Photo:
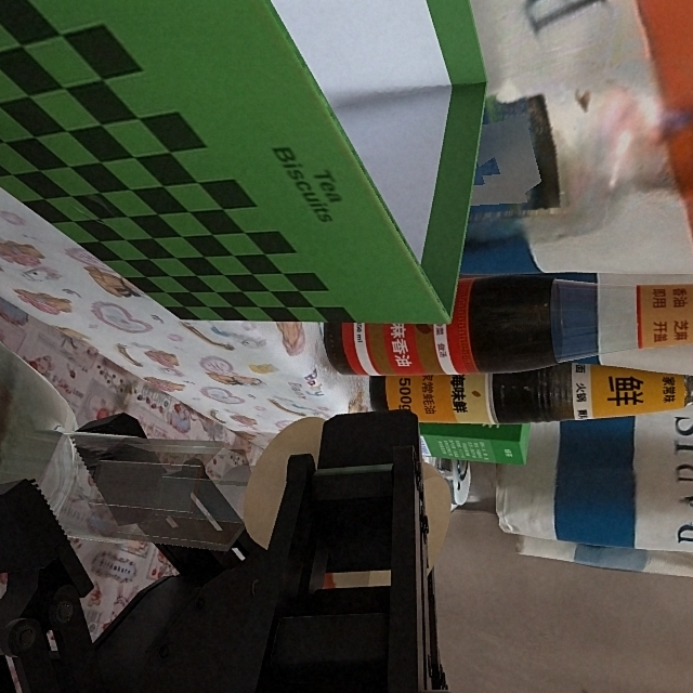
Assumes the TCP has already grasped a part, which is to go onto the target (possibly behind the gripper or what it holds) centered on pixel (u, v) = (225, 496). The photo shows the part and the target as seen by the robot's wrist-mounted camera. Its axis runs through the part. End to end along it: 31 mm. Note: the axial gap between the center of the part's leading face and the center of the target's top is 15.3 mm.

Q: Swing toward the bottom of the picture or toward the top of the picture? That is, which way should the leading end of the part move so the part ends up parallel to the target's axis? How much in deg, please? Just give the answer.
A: down, 20 degrees
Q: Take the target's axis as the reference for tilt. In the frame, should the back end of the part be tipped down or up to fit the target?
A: up
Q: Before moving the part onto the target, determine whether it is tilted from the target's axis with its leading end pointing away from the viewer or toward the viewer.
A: away
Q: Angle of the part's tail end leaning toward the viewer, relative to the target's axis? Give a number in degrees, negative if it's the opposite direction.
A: 9
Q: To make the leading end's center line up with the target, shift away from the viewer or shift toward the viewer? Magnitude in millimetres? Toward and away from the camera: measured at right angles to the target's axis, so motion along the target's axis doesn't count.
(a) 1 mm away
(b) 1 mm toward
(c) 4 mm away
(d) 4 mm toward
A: d
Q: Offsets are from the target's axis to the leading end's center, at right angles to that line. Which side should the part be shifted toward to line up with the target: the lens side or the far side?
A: the lens side
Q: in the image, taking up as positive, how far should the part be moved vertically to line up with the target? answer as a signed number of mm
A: -4 mm
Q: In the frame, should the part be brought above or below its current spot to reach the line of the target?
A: Below
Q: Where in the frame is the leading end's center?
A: (294, 481)
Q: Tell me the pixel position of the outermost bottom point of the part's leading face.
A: (270, 546)
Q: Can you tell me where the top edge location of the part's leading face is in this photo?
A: (318, 417)
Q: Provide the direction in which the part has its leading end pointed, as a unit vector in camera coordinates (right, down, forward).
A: [-0.77, -0.27, 0.58]
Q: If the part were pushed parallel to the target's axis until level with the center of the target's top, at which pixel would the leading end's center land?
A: (236, 477)
